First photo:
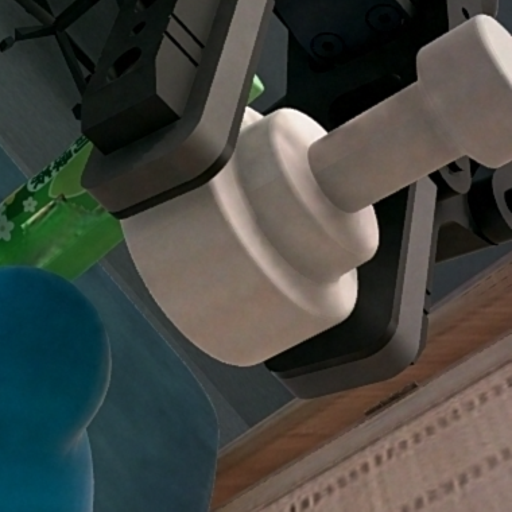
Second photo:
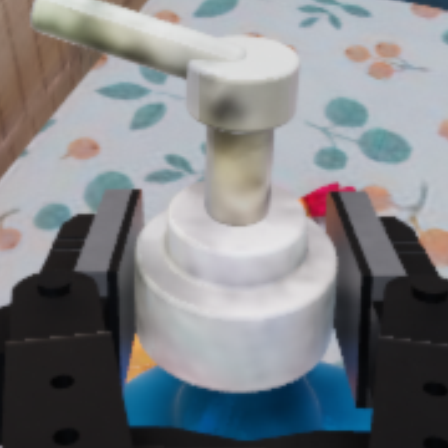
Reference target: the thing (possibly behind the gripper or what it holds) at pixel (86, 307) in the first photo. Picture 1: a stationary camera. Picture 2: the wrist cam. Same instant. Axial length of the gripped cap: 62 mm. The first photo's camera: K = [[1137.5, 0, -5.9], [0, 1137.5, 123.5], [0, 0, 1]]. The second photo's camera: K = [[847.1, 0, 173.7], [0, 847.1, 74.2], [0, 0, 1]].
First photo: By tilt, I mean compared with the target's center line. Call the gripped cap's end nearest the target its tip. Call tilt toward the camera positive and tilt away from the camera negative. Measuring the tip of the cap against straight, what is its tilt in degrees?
-13°

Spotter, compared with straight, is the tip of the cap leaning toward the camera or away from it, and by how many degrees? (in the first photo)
Away from the camera, 13°

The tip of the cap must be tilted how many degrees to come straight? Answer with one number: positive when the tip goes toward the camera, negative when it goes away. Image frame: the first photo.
+13°

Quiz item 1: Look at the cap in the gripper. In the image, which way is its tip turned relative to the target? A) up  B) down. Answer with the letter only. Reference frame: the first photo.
A

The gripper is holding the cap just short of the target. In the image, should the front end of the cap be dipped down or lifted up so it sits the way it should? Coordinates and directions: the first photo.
down

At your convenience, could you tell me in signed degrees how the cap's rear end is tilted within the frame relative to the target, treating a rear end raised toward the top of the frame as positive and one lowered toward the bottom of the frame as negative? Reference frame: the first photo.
-6°

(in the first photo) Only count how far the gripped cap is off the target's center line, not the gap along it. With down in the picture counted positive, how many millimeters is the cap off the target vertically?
3.5 mm

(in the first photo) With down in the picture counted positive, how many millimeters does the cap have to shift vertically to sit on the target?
-3.5 mm

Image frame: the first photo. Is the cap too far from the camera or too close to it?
Too far from the camera, by 1.7 mm.
